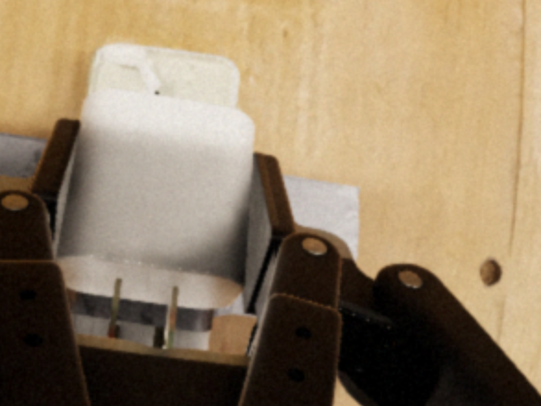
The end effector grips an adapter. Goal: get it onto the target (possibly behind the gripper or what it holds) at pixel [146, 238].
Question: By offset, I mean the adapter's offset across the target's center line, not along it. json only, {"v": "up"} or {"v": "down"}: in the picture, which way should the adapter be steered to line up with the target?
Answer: {"v": "down"}

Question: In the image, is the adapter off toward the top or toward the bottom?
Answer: Top

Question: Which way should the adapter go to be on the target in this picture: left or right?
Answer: left

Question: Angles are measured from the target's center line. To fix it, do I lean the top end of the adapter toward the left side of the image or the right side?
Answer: Left side

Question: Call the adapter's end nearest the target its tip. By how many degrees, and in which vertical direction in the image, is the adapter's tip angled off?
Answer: 20° down

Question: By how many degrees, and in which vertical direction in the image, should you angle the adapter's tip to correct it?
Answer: 20° up
